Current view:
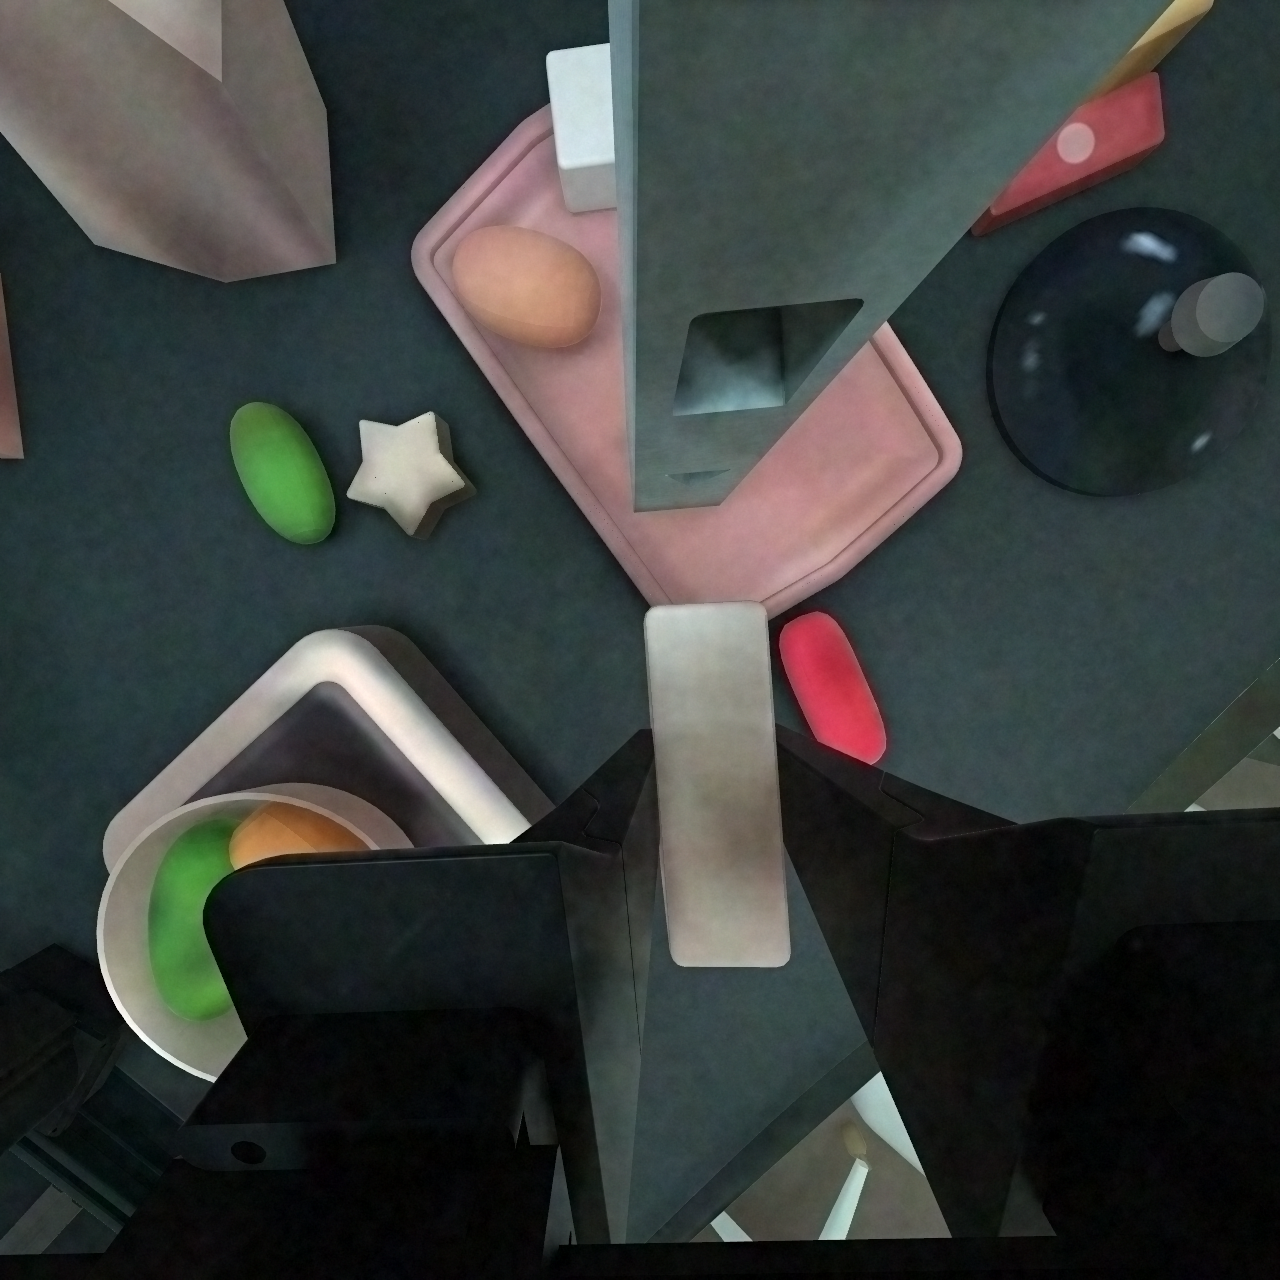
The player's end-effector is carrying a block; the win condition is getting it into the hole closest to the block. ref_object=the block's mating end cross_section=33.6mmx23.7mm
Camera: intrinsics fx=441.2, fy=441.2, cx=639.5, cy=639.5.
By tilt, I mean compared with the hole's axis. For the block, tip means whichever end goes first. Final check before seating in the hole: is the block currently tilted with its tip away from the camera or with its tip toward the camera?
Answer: It is tilted with its tip 3° away from the camera.
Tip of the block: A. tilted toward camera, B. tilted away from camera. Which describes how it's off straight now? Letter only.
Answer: B
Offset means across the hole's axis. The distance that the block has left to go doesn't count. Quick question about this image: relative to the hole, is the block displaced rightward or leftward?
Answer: It's displaced leftward.
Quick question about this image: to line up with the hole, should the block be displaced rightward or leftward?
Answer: It should be displaced rightward.
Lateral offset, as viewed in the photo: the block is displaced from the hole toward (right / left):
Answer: Left
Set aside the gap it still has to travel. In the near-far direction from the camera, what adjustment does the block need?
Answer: Move it nearer the camera.
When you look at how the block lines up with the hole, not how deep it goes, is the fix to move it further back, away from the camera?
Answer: No
